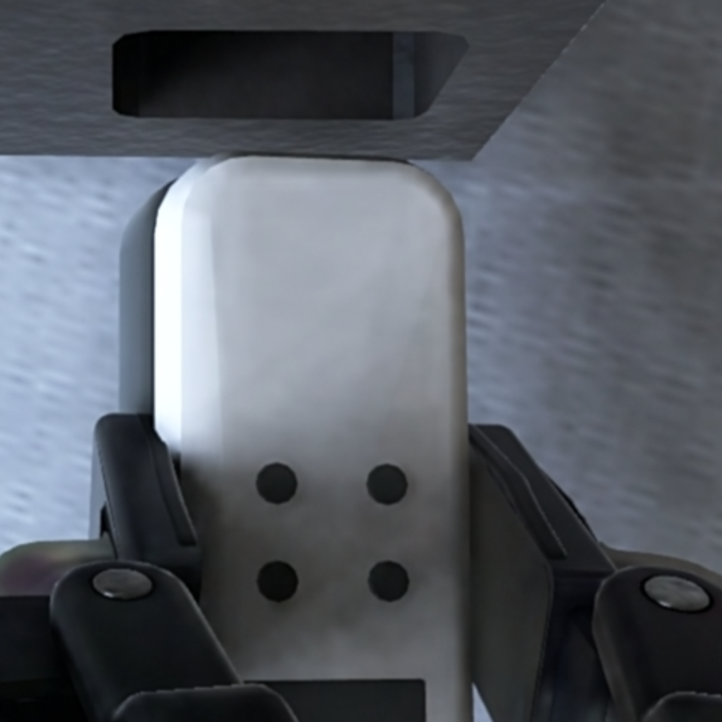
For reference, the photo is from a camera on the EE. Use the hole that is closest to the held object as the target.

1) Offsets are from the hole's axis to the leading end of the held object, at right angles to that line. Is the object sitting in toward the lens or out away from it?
out
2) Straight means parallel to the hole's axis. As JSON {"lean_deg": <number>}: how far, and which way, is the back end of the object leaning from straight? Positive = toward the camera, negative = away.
{"lean_deg": -5}
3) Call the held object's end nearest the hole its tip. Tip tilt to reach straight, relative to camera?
5° away from the camera.
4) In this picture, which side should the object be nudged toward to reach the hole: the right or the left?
It should be nudged toward the left.
